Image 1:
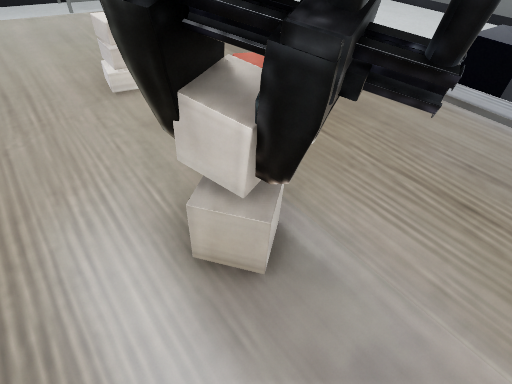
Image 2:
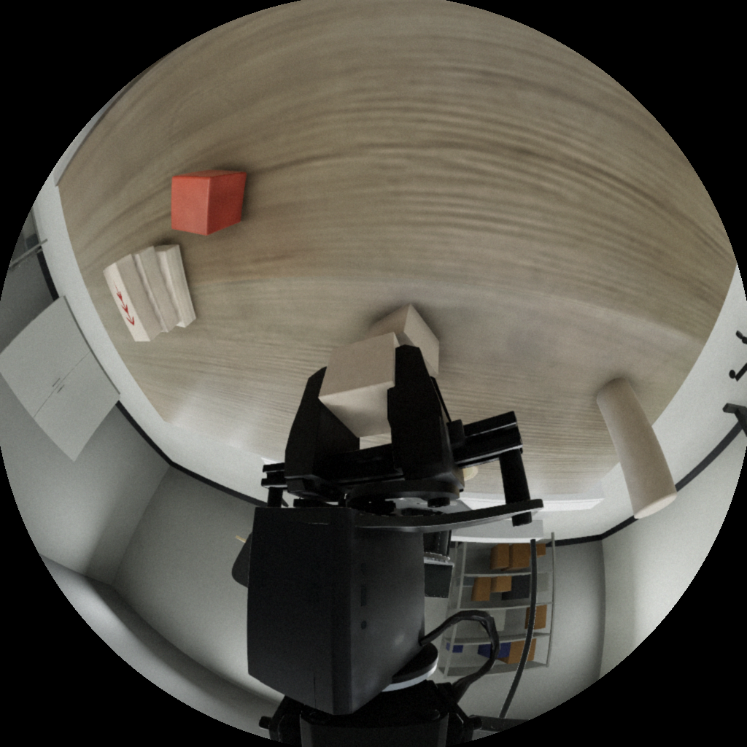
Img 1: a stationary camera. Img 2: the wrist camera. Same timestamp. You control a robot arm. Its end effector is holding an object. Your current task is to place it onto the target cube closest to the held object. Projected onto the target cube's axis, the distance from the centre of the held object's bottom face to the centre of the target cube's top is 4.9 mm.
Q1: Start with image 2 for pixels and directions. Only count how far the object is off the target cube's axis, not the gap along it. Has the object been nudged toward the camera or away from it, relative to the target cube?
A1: Toward it

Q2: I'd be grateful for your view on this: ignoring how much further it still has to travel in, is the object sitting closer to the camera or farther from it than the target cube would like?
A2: closer

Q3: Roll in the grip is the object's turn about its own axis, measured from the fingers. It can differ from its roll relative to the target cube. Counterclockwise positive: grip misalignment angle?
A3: -7°

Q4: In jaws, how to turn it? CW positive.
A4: -7°

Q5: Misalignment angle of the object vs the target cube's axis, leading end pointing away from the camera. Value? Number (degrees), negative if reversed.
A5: -1

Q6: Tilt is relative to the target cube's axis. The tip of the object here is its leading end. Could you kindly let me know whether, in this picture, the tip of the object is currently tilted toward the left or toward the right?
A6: The tip is tilted toward the left.

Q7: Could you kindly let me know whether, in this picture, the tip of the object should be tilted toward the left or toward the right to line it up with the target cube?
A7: The tip should be tilted toward the right.

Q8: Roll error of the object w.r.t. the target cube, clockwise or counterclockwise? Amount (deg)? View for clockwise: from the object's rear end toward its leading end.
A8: Clockwise, 19°

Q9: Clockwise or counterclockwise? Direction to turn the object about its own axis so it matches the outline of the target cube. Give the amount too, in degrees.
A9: Counterclockwise, 19°
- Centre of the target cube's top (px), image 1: [239, 185]
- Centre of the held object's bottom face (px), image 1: [233, 156]
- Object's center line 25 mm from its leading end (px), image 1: [238, 96]
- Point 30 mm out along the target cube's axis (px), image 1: [241, 106]
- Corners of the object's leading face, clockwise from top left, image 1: [176, 160], [225, 122], [286, 153], [243, 199]
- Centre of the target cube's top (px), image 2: [396, 366]
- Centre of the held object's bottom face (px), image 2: [374, 364]
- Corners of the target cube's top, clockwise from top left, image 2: [354, 358], [403, 330], [438, 375], [391, 395]
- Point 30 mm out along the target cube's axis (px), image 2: [385, 415]
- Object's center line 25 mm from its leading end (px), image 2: [369, 407]
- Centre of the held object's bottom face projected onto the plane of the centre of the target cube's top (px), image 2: [376, 357]
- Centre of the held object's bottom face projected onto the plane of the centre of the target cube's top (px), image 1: [233, 167]

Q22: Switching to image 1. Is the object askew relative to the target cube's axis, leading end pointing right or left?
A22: Left

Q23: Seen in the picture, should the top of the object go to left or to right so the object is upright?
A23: left
